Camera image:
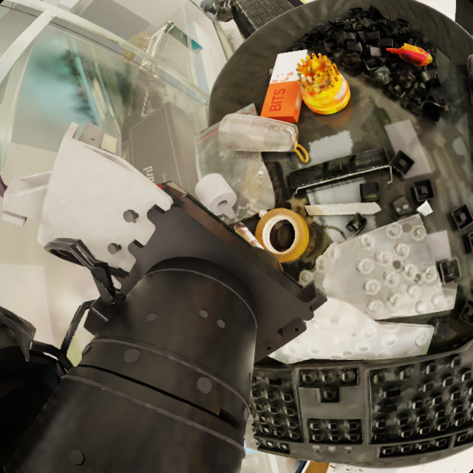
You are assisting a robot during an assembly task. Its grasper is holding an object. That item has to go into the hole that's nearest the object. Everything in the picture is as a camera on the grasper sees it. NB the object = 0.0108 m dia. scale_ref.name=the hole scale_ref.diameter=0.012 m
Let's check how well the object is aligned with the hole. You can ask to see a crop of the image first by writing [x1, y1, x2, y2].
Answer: [170, 160, 270, 260]
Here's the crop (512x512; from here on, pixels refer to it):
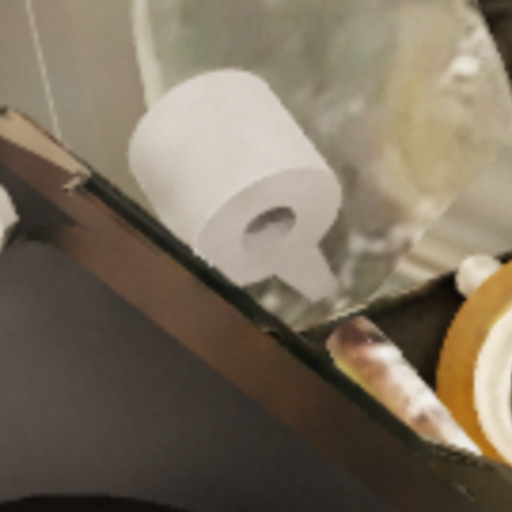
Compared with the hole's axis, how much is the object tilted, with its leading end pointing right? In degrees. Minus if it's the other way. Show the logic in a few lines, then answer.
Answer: Leading end at [347, 334]
20 mm back along its center line: [409, 412]
If it were straight, that would be at [403, 417]
The difference has a component of 7.5 px right
At about 5.6 px/mm, that's 7.5 / 5.6 = 1.3 mm
Its tail end leans asin(1.3 / 20) = 4° that way, so its leading end points left
Answer: -4
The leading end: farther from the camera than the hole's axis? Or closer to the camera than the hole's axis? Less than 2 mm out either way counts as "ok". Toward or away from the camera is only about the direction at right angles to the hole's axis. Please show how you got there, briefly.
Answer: Leading end at [347, 334], hole at [268, 229]
Gap along the axis ≈ 24.2 mm
Pushed straight in, it lands at [284, 242]
Its miss has a component of 20.3 px farther from the camera
Scale that way ≈ 2.75 px/mm
Offset = 20.3 / 2.75 = 7.4 mm
Answer: farther
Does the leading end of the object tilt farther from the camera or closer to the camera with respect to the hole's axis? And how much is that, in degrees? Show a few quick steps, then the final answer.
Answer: Leading end at [347, 334]
20 mm back along its center line: [409, 412]
If it were straight, that would be at [403, 417]
The difference has a component of 0.5 px closer to the camera
At about 2.03 px/mm, that's 0.5 / 2.03 = 0.2 mm
Its tail end leans asin(0.2 / 20) = 1° that way, so its leading end points farther from the camera
Answer: 1° farther
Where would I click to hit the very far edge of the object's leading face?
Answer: [353, 343]
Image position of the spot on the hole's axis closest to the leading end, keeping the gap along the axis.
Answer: [332, 322]
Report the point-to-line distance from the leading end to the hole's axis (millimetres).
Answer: 7.5
